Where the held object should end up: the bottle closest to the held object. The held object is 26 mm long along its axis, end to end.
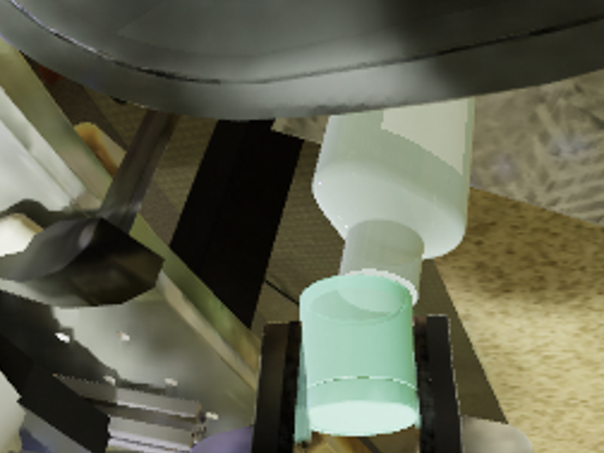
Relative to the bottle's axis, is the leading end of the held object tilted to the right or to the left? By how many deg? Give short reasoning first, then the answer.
Leading end at x=355, y=299
20 mm back along its center line: x=358, y=393
If it were straight, that would be at x=339, y=388
The difference has a component of 19.6 px to the right
At about 5.29 px/mm, that's 19.6 / 5.29 = 3.7 mm
Its back end leans asin(3.7 / 20) = 11° that way, so its leading end points to the left
=> 11 degrees left
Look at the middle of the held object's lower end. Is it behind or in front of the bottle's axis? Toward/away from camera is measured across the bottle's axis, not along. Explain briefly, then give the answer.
Leading end at x=355, y=299, bottle at x=377, y=291
Gap along the axis ≈ 7.5 mm
Pushed straight on, it lands at x=361, y=268
Its miss has a component of 20.6 px toward the viewer
Scale that way ≈ 2.49 px/mm
Offset = 20.6 / 2.49 = 8.3 mm
=> in front
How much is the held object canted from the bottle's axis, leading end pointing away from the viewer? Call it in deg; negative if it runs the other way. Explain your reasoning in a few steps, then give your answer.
Leading end at x=355, y=299
20 mm back along its center line: x=358, y=393
If it were straight, that would be at x=339, y=388
The difference has a component of 3.1 px away from the viewer
At about 2.08 px/mm, that's 3.1 / 2.08 = 1.5 mm
Its back end leans asin(1.5 / 20) = 4° that way, so its leading end points toward the viewer
=> -4
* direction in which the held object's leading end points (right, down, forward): [-0.05, -0.83, 0.55]
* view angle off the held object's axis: 64 degrees
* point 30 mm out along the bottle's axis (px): x=356, y=419
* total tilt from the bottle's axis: 11 degrees
